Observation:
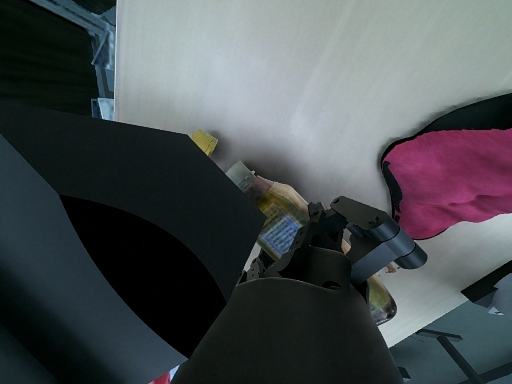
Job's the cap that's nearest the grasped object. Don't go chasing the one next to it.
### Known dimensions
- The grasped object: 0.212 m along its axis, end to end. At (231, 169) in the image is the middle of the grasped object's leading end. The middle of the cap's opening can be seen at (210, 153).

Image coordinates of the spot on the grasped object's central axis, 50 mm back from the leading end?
(264, 201)

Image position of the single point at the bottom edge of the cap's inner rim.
(203, 164)

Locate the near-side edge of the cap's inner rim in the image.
(209, 152)

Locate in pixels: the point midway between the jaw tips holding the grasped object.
(293, 228)

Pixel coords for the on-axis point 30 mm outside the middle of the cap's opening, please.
(236, 169)

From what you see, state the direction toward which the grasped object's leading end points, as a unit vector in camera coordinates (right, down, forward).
[-0.70, -0.71, -0.01]

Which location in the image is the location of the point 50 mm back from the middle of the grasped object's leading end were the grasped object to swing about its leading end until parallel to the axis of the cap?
(268, 191)

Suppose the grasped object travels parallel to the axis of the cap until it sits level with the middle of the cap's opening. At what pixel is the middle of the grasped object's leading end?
(209, 155)

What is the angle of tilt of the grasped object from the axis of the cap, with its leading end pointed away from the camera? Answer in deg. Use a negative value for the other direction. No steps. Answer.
16

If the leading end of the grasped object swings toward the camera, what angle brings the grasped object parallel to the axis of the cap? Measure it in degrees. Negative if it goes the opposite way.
16

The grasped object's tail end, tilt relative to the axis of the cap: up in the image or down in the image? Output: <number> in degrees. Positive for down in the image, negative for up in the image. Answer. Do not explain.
14
